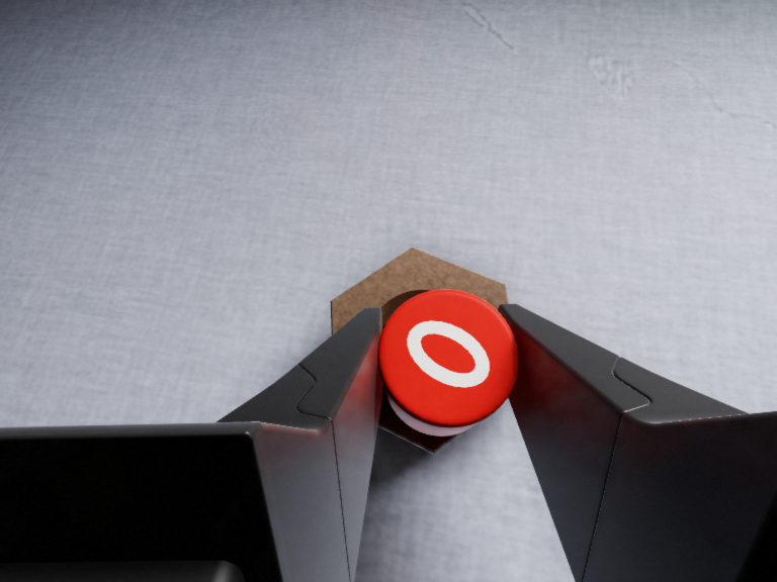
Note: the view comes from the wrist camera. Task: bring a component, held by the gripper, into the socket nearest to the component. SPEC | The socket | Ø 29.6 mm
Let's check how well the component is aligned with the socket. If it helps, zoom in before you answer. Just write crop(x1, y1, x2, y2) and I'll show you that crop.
crop(280, 250, 580, 550)
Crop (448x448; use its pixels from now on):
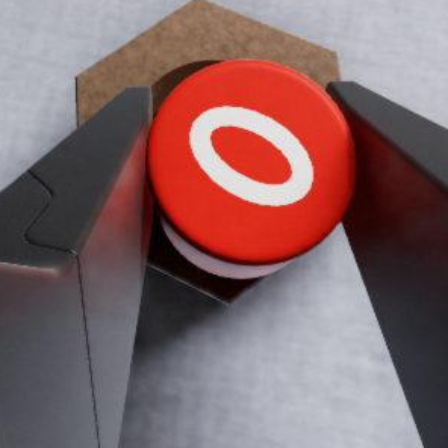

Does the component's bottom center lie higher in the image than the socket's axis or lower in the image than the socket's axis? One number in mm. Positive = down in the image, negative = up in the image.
10.3

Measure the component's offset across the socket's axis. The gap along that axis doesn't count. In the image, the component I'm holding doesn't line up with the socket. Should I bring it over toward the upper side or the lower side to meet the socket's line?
upper

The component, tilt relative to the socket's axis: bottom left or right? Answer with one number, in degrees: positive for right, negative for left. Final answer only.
-2

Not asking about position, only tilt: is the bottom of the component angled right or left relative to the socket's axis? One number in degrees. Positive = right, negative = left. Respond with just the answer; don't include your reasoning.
-2

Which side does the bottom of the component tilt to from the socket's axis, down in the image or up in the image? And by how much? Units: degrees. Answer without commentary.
1° down

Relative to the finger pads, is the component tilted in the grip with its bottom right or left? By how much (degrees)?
1° right

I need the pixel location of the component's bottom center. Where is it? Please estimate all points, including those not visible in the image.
(237, 193)

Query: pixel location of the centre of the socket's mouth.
(212, 137)

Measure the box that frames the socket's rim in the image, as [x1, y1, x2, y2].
[130, 59, 295, 220]

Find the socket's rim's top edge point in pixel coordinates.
(210, 59)

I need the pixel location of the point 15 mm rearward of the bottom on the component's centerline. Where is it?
(243, 176)

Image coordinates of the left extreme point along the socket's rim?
(130, 138)

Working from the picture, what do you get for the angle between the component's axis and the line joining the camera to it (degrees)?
11

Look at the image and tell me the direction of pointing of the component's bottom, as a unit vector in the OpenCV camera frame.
[0.04, 0.36, 0.93]

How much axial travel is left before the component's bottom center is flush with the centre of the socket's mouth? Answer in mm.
Unclear from nearly end-on: about 0 to 8 mm. A look from the side would help.

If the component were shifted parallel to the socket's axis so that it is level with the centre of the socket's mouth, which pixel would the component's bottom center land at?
(237, 194)
